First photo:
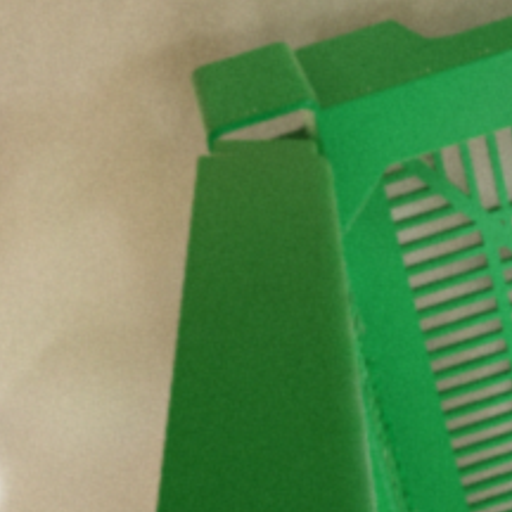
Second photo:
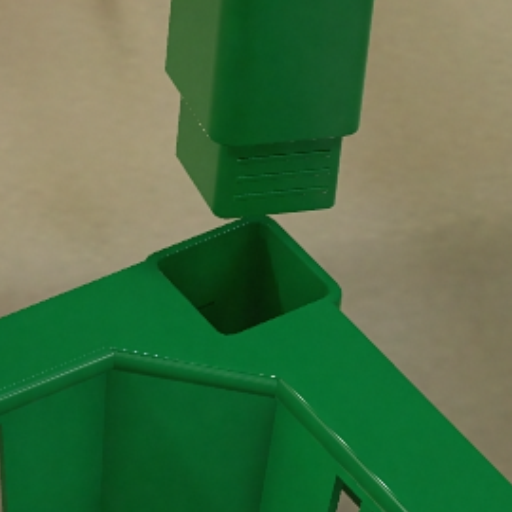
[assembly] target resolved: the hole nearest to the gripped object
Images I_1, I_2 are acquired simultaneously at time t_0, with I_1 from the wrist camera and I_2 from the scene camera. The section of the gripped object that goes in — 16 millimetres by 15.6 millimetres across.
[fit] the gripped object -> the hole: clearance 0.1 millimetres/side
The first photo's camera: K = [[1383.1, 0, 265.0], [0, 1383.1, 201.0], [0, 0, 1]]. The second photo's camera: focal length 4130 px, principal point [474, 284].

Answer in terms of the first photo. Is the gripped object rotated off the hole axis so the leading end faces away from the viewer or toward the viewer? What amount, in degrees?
8° away

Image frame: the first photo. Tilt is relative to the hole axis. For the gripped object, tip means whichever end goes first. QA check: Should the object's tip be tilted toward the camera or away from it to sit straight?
The tip should be tilted 8° toward the camera.

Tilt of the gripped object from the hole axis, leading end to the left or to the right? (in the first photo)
Right

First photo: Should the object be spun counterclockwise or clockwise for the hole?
Counterclockwise

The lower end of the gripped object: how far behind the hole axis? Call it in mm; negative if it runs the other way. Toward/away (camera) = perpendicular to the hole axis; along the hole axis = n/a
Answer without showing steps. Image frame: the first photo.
-3.2

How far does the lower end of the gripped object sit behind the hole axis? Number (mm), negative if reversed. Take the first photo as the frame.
-3.2
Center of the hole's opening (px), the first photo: [276, 165]
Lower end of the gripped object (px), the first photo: [265, 187]
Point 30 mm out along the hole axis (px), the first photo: [311, 257]
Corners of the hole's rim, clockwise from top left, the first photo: [214, 137], [311, 106], [336, 192], [241, 222]
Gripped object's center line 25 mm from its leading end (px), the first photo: [266, 256]
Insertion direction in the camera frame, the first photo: [-0.16, -0.46, 0.88]
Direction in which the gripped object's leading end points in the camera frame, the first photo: [0.00, -0.38, 0.92]
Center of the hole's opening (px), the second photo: [243, 276]
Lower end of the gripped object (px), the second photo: [256, 182]
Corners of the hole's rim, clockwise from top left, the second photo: [151, 261], [261, 217], [334, 292], [224, 337]
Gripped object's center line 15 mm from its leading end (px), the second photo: [267, 74]
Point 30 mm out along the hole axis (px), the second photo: [256, 85]
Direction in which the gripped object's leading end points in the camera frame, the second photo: [-0.12, 0.85, 0.52]
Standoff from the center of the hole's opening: 11.7 mm
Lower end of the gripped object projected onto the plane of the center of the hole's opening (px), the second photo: [251, 254]
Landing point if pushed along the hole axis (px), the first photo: [254, 154]
